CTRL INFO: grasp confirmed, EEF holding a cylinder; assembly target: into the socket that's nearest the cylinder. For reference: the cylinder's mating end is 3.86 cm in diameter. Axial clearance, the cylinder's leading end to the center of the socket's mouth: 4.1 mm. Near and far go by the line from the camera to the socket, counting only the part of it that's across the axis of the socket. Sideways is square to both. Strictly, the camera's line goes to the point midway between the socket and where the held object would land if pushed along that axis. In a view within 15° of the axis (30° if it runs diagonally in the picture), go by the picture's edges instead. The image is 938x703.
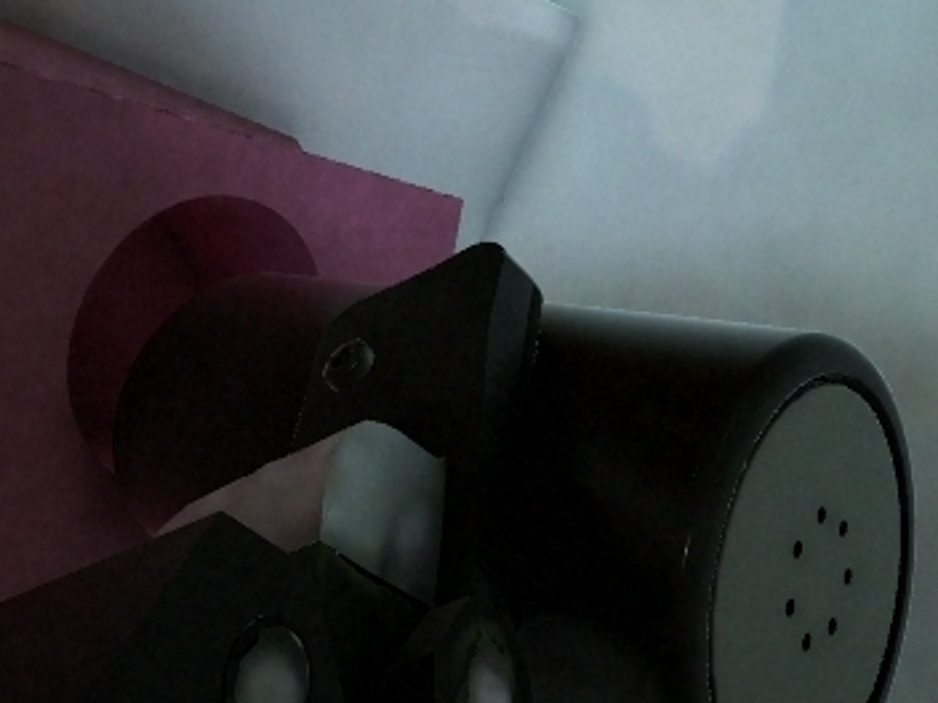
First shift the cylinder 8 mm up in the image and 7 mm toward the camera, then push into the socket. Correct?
Not yet. Swing the cylinder's rear end 7° away from the camera, pivoting on its leading end. Then make that move, and push it straight in.
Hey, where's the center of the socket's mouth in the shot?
(210, 338)
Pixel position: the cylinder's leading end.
(250, 408)
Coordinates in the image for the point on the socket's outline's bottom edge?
(161, 490)
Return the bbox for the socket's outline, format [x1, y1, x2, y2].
[67, 195, 323, 490]
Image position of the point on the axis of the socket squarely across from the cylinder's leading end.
(229, 341)
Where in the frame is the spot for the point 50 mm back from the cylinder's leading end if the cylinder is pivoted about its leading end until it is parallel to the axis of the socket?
(533, 471)
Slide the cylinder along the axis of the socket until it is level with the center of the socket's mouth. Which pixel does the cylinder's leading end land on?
(231, 404)
